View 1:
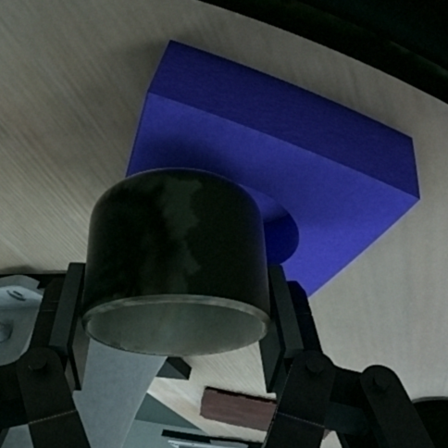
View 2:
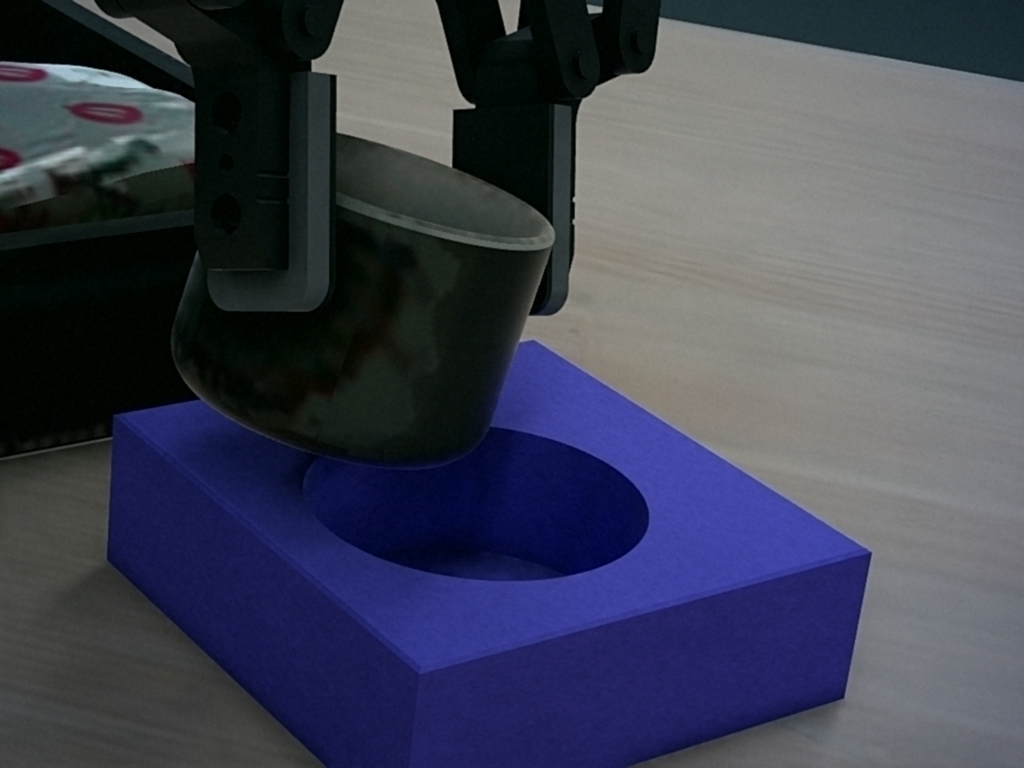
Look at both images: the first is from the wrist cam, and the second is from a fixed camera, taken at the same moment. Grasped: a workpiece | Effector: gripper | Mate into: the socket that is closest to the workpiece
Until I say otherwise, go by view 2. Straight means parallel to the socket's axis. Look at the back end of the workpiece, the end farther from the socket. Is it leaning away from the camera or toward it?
Away
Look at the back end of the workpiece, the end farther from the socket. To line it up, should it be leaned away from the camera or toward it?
Toward it
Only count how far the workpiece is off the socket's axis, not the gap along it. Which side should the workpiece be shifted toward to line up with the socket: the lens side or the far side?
the lens side
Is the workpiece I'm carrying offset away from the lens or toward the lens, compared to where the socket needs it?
It's offset away from the lens.
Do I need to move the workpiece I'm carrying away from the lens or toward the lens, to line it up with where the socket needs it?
I need to move it toward the lens.
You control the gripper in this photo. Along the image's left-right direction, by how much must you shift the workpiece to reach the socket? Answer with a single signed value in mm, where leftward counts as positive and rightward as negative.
-28.9 mm
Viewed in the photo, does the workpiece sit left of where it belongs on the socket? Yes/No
Yes
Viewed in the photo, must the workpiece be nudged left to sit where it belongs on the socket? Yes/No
No
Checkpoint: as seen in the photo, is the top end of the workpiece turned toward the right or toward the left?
right
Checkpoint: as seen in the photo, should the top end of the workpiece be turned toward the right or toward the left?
left
